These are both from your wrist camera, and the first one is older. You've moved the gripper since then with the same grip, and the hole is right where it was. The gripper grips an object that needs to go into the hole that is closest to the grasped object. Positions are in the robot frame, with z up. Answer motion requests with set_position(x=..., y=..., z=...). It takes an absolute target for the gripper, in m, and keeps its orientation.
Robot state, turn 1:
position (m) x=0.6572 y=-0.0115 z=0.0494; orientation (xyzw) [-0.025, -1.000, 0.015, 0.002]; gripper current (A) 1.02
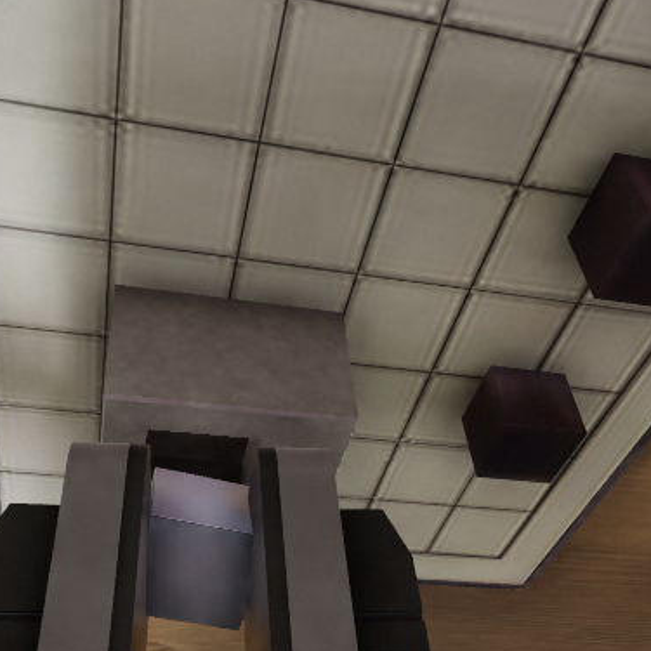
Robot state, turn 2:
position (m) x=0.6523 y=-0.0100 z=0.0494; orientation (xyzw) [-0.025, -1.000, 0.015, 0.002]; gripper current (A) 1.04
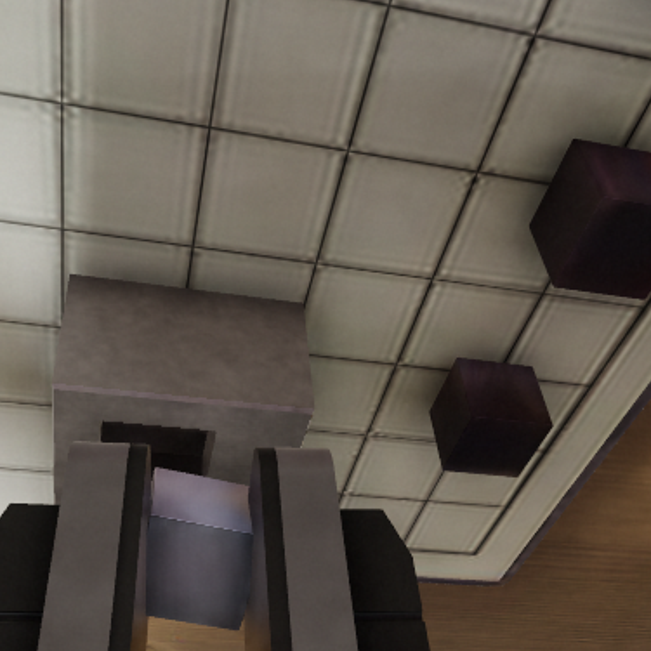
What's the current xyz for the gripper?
x=0.6523 y=-0.0100 z=0.0494
